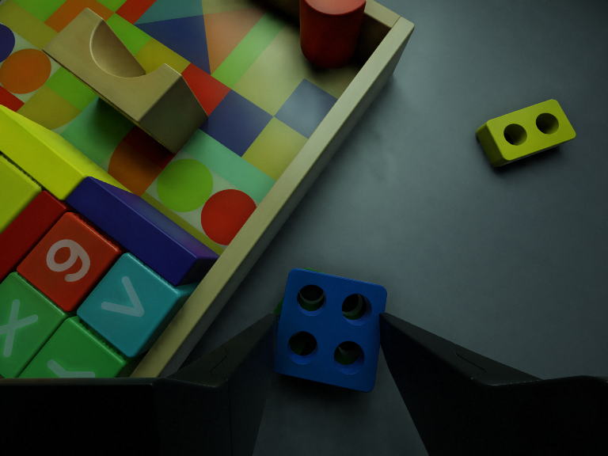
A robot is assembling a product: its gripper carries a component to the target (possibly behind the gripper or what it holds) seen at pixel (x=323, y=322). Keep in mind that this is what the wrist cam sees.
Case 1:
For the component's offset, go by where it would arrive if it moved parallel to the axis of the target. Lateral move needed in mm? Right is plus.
-2 mm
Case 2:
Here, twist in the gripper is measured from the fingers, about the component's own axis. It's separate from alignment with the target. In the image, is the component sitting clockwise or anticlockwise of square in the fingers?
clockwise
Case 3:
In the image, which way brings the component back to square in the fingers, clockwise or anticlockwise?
anticlockwise
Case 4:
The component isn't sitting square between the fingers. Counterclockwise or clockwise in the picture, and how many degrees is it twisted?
Clockwise, 12°
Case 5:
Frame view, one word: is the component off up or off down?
up
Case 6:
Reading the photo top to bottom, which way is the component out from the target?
Toward the top
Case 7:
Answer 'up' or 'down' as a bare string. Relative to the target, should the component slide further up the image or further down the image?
down
